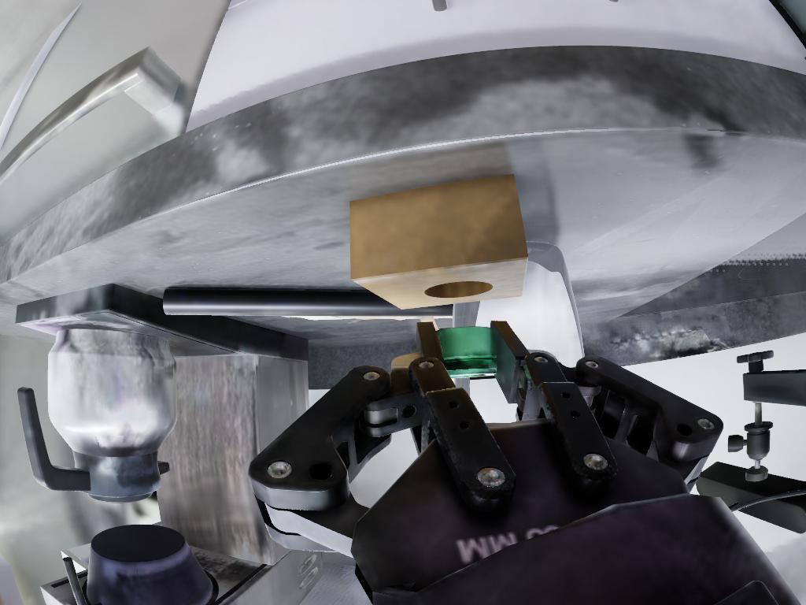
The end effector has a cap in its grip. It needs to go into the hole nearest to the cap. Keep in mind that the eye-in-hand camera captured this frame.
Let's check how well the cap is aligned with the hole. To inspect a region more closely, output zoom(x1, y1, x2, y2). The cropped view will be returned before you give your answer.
zoom(350, 250, 530, 430)
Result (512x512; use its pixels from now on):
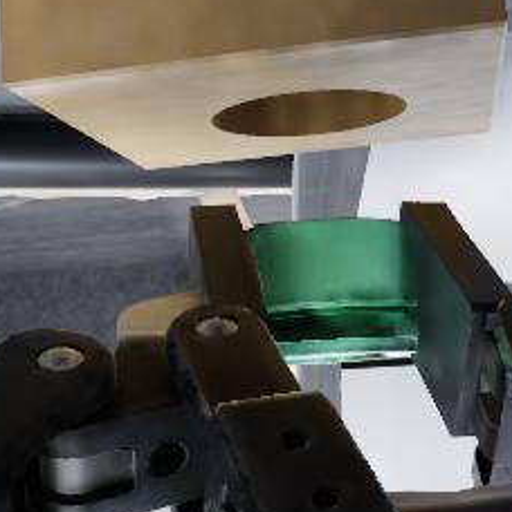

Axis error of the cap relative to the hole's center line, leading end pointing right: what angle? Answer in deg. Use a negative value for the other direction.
0.8

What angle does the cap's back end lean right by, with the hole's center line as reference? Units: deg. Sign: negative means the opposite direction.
-0.8

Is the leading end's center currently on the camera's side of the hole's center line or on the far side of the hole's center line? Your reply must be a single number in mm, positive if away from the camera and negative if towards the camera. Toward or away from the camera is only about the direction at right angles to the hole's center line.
-5

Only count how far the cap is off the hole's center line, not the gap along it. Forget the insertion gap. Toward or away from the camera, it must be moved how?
Away from the camera

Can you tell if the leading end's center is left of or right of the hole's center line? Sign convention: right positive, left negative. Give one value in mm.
0

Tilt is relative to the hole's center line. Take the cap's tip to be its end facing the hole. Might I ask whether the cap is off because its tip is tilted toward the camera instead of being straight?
No

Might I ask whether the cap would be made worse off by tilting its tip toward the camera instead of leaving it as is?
No

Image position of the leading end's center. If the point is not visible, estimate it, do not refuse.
[318, 234]

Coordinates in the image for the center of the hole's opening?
[309, 115]

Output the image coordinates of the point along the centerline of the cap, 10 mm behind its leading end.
[322, 296]

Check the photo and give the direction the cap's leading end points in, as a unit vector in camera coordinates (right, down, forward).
[-0.03, -0.97, 0.25]

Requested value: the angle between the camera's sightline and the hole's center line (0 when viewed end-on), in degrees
77.1

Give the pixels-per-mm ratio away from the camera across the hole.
1.3

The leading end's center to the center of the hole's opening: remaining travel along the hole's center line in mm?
21 mm

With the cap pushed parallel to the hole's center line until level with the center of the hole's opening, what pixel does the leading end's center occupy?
[308, 108]

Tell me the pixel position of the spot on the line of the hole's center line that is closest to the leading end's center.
[319, 238]

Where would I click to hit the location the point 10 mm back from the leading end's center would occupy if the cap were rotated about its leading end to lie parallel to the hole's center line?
[323, 296]
